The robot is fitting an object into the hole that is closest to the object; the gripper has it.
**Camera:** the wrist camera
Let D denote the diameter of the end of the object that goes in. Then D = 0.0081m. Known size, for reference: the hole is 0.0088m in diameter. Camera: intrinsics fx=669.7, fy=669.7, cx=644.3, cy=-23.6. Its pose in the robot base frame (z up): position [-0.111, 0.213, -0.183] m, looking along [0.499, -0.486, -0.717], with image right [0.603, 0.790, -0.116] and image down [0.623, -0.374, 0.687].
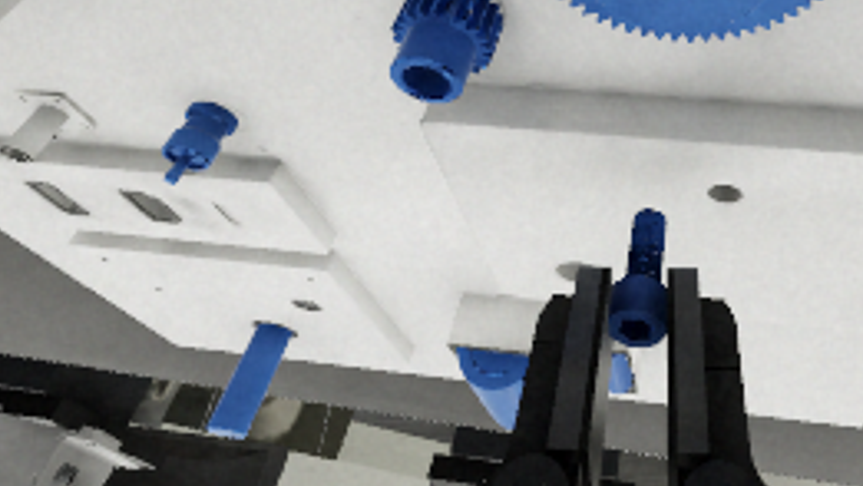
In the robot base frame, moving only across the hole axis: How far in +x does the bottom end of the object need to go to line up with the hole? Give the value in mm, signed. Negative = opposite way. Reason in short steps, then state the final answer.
Move right ≈ 17.8 mm, along [0.60, 0.80, 0.00]
Move away from the camera ≈ 4.3 mm, along [0.80, -0.60, 0.00]
x: 17.8 × 0.6 + 4.3 × 0.8 = 14.1 mm
Answer: +14.1

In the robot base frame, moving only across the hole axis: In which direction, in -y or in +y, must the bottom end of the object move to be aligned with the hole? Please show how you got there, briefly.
Move right ≈ 17.8 mm, along [0.60, 0.80, 0.00]
Move away from the camera ≈ 4.3 mm, along [0.80, -0.60, 0.00]
y: 17.8 × 0.8 + 4.3 × -0.6 = 11.7 mm
Answer: +y

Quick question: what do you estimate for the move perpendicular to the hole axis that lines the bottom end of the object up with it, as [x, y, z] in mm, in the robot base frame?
[14.1, 11.7, 0.0]

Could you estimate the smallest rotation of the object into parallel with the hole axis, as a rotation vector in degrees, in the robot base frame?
[10, 12, 0]

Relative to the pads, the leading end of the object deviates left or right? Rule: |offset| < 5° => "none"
none

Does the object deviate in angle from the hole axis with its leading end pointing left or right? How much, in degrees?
1° left

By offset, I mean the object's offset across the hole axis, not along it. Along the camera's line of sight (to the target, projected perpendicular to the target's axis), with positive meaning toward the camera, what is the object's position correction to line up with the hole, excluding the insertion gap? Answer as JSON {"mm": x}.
{"mm": -4.3}

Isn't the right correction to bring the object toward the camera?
No

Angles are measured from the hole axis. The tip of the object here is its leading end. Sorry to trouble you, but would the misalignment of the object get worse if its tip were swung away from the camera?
Yes

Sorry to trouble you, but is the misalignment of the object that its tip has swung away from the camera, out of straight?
Yes

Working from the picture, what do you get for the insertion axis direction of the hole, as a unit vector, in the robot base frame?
[0.00, 0.00, -1.00]

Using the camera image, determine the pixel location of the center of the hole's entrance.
(725, 194)

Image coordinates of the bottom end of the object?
(650, 218)

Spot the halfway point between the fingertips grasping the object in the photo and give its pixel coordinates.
(637, 325)

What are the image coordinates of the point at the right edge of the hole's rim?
(742, 196)

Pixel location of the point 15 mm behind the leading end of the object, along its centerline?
(643, 272)

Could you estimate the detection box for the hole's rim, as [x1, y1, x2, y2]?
[707, 185, 742, 203]

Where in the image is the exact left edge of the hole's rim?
(707, 192)

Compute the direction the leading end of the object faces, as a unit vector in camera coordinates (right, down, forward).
[0.10, -0.47, 0.87]

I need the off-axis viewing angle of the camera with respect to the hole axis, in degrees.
61

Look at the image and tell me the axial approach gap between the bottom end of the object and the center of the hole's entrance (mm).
10.7

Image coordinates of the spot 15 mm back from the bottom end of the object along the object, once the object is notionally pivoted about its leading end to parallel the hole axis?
(643, 282)

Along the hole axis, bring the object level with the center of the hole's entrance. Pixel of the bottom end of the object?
(655, 178)

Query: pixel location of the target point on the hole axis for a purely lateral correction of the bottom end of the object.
(723, 235)
